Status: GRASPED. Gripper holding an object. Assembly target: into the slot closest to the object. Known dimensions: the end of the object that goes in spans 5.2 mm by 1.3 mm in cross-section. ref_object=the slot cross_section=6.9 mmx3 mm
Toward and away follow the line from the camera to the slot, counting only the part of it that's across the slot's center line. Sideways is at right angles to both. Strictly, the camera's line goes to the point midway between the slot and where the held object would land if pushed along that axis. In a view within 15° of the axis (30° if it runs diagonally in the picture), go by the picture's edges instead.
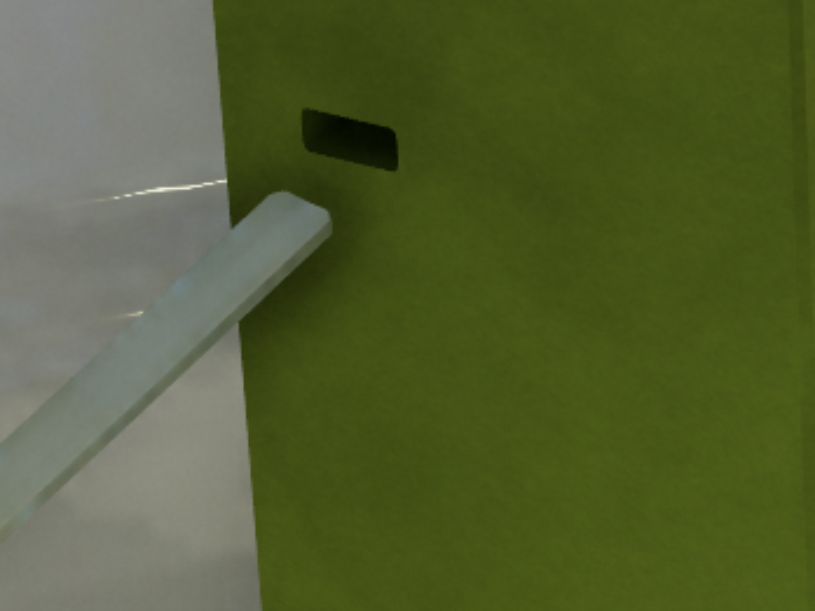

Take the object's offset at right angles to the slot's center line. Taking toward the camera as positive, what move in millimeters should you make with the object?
2 mm

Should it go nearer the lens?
Yes

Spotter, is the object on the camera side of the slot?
No

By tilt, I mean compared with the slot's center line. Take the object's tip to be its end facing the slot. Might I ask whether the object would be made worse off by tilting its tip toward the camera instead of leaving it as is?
Yes

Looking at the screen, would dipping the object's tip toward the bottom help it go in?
Yes

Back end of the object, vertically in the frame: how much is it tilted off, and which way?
5°, down

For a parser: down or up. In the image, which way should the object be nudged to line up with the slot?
up

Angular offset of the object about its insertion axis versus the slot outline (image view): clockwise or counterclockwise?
clockwise

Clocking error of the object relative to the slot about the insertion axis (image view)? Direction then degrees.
CW 6 deg
